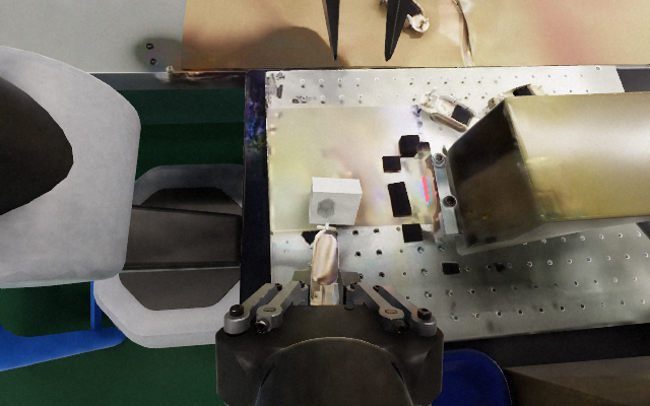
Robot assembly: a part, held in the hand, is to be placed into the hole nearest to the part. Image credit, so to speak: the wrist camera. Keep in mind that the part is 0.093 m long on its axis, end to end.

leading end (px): (326, 226)
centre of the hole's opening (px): (326, 208)
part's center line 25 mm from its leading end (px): (324, 246)
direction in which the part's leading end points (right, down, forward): [0.04, -0.68, 0.73]
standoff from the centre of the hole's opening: 20.4 mm
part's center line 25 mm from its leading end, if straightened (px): (327, 246)
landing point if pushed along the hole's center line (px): (324, 211)
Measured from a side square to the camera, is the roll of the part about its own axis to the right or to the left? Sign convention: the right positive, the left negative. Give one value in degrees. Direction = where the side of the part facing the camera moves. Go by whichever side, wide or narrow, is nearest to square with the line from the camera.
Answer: +5
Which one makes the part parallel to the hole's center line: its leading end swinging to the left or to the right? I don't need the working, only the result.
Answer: left
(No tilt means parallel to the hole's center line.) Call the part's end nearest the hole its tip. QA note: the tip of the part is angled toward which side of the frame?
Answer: Right
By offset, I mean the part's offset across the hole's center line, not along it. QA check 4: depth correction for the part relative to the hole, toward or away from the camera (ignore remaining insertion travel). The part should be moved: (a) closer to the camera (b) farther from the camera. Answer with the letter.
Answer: a
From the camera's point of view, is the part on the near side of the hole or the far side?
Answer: The far side.
